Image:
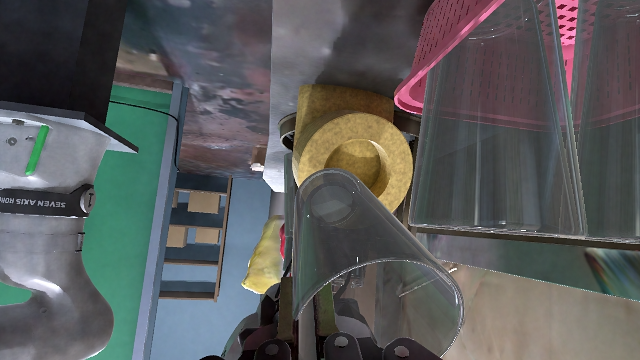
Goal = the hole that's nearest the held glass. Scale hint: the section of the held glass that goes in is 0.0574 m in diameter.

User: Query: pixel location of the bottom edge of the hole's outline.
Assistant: x=356, y=207
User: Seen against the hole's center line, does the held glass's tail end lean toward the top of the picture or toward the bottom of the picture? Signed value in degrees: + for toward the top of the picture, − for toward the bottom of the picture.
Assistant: -7
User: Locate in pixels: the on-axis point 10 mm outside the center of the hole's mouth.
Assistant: x=361, y=177
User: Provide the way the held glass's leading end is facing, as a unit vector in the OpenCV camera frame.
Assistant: [-0.14, -0.39, 0.91]
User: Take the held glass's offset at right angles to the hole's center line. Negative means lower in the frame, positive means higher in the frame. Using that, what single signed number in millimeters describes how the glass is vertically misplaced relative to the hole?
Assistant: -13.7 mm
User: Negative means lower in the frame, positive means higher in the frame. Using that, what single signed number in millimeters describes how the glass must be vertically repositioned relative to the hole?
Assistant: +13.7 mm
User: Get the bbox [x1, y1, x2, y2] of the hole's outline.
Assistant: [322, 138, 390, 207]
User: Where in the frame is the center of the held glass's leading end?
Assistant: x=330, y=200
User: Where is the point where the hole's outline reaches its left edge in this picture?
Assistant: x=322, y=175
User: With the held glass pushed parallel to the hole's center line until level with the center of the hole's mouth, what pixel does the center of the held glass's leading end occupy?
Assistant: x=324, y=191
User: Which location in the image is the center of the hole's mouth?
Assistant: x=357, y=173
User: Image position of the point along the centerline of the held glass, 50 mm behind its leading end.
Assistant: x=343, y=236
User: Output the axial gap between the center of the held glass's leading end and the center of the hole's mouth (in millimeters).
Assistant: 21.8 mm
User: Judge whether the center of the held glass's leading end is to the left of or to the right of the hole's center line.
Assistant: left
